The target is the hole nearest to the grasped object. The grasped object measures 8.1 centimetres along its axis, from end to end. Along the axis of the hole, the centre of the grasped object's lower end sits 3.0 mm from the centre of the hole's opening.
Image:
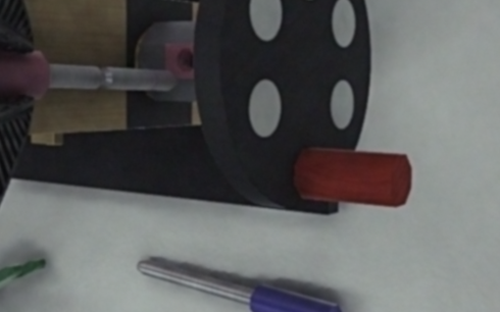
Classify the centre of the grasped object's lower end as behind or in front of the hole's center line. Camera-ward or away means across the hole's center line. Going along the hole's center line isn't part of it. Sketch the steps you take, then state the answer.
Leading end at (174, 80), hole at (185, 61)
Gap along the axis ≈ 3.0 mm
Pushed straight in, it lands at (180, 81)
Its miss has a component of 4.6 px away from the viewer
Scale that way ≈ 2.47 px/mm
Offset = 4.6 / 2.47 = 1.9 mm
Answer: Behind
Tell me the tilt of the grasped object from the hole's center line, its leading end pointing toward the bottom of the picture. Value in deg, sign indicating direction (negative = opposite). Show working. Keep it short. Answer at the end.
Leading end at (174, 80)
50 mm back along its center line: (50, 75)
If it were straight, that would be at (49, 79)
The difference has a component of 3.4 px toward the top of the picture
At about 3.86 px/mm, that's 3.4 / 3.86 = 0.9 mm
Its back end leans asin(0.9 / 50) = 1° that way, so its leading end points toward the bottom of the picture
Answer: 1
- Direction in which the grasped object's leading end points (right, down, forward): [0.51, -0.04, 0.86]
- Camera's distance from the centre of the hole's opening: 25.5 cm
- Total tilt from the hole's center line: 1°
